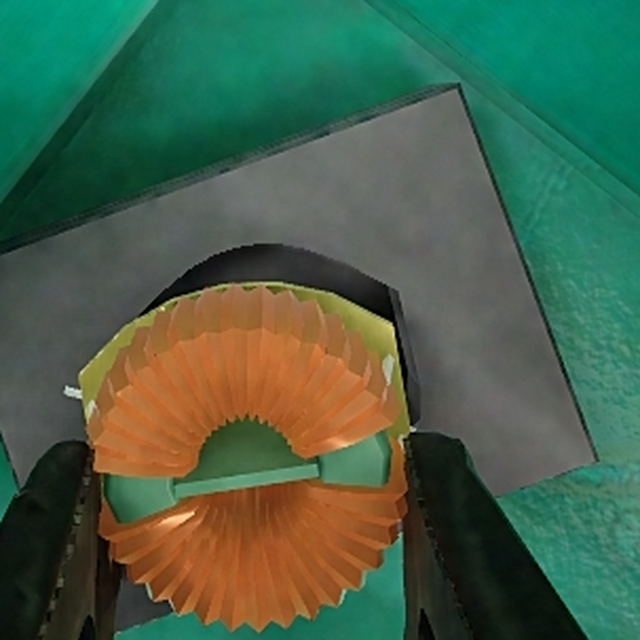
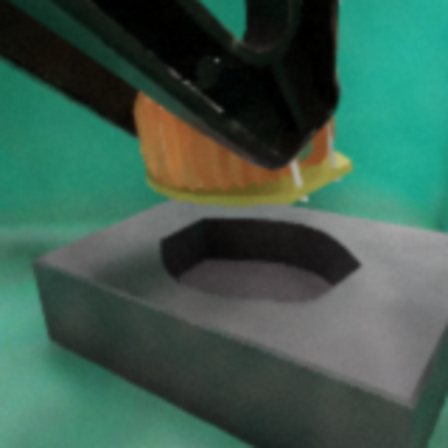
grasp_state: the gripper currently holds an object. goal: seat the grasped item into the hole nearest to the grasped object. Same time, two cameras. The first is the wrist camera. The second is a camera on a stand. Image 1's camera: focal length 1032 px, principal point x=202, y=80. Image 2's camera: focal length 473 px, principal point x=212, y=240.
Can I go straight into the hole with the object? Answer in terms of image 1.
Not yet. Swing the object's back end 5° toward the camera, pivoting on its leading end. Shift the object 3.2 mm right. Then guide it straight in.
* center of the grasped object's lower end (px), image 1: x=243, y=414
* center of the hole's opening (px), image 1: x=268, y=377
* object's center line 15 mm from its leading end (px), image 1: x=242, y=481
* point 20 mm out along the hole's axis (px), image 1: x=276, y=434
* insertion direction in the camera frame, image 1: [0.02, 0.01, 1.00]
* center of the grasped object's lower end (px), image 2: x=238, y=174
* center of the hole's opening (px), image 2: x=252, y=251
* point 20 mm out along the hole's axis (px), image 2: x=250, y=135
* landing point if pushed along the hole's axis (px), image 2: x=240, y=246
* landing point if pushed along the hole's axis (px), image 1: x=241, y=379
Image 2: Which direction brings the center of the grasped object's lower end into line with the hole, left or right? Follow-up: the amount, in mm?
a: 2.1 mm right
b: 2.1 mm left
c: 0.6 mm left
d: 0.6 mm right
a
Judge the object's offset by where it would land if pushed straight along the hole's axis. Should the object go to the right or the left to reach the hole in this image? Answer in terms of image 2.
The right
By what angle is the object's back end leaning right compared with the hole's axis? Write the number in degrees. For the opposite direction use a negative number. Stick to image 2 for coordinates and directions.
-5
